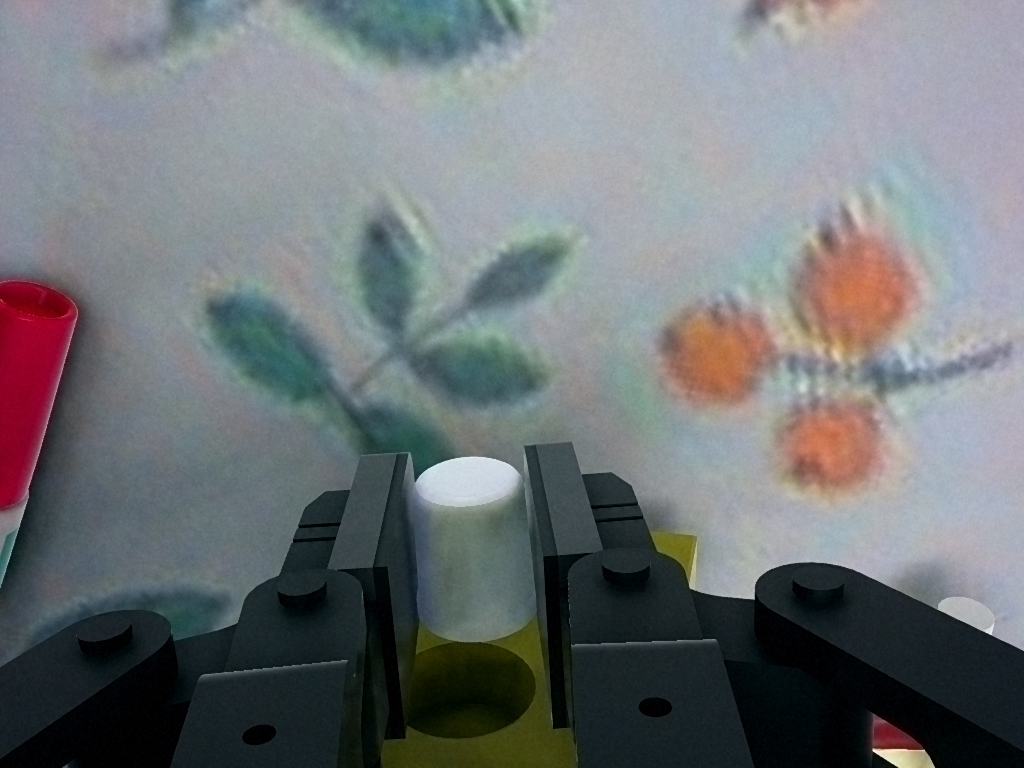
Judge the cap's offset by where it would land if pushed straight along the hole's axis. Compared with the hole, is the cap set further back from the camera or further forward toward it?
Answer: Further forward
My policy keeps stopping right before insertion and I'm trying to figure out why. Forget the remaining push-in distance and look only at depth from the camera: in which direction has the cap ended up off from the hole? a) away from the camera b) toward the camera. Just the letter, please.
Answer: b
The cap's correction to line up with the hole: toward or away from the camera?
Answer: Away
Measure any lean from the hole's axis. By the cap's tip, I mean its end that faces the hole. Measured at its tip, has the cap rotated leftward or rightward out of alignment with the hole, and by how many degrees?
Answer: Rightward, 2°
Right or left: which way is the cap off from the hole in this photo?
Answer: It's off to the right.
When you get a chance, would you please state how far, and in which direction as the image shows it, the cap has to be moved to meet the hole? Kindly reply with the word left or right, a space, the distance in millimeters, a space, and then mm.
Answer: left 2.9 mm
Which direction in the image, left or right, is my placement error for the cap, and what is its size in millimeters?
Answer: Right, 2.9 mm
